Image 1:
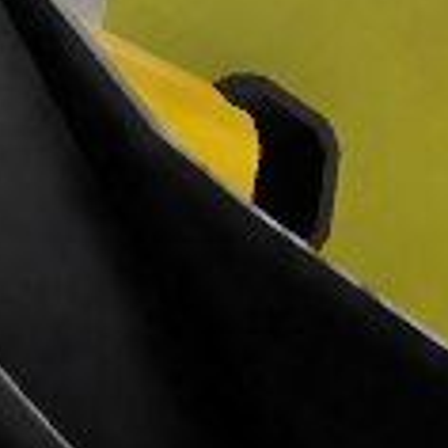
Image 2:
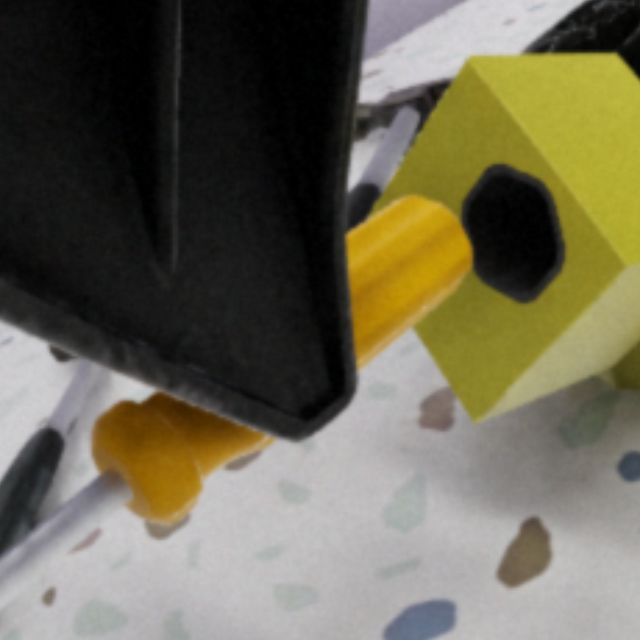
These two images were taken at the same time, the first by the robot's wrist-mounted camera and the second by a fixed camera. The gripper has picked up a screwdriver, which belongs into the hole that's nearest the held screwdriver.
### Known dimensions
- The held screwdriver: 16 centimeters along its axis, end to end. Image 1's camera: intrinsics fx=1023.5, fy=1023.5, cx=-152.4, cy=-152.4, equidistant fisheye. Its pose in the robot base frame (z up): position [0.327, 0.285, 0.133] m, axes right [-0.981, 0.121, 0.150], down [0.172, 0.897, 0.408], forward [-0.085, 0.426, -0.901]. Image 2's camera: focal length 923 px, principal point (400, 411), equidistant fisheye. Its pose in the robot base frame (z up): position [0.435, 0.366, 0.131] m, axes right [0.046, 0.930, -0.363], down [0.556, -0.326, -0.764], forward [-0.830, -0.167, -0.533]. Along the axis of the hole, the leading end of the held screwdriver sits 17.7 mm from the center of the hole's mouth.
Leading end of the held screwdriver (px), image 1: (192, 177)
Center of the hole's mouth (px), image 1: (232, 185)
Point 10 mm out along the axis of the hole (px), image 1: (202, 177)
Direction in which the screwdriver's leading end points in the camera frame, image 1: [0.80, 0.43, 0.43]
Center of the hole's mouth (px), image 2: (510, 233)
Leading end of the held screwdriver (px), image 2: (434, 238)
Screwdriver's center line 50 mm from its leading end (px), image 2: (218, 405)
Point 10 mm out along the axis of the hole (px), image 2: (471, 242)
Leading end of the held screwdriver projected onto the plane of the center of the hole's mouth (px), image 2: (506, 223)
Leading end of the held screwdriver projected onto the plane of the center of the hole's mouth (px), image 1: (248, 192)
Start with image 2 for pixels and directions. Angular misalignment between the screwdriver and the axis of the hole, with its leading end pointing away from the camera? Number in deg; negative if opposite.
3
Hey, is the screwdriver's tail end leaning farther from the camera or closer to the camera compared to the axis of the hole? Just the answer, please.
Closer
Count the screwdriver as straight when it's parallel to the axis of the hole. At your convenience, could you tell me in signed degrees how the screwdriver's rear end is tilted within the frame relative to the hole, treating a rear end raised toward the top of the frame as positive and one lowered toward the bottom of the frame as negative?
-18°
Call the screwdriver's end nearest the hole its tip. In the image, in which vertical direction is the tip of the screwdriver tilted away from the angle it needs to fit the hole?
Up
